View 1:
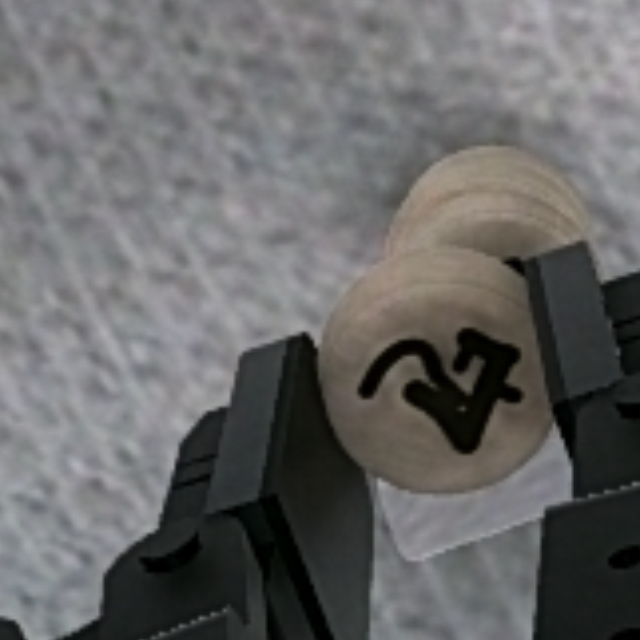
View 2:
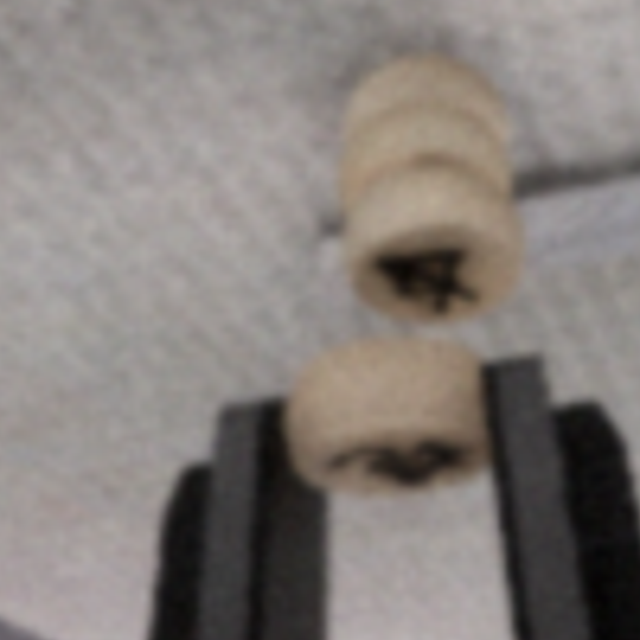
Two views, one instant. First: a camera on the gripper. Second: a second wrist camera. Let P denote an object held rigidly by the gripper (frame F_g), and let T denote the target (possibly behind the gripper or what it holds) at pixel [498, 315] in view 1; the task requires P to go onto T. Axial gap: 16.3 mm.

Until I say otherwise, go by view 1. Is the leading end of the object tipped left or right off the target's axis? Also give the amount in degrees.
Left, 3°

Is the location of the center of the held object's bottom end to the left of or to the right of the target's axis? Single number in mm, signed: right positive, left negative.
-6.4

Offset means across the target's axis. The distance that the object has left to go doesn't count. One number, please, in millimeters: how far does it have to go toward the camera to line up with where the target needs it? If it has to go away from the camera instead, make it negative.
-2.7 mm

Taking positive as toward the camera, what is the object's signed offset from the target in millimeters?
+2.7 mm

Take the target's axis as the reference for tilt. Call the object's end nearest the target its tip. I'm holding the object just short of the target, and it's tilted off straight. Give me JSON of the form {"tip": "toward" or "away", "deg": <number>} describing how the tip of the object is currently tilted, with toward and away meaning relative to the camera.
{"tip": "toward", "deg": 7}

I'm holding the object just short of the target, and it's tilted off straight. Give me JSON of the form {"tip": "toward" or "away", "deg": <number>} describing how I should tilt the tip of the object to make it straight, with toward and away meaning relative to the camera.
{"tip": "away", "deg": 7}
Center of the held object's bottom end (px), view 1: [439, 344]
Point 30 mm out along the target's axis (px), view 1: [503, 420]
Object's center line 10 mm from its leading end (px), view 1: [442, 391]
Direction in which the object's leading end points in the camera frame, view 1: [-0.01, -0.26, 0.97]
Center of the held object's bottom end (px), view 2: [392, 374]
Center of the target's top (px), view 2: [435, 279]
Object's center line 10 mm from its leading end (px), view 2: [396, 456]
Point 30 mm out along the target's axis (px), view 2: [449, 495]
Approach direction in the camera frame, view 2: [-0.04, -0.72, 0.69]
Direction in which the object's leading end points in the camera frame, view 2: [-0.07, -0.80, 0.59]
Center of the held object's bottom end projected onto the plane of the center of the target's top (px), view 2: [389, 265]
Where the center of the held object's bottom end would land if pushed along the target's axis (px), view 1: [441, 292]

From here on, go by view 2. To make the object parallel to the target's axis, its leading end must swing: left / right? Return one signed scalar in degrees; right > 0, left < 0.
2
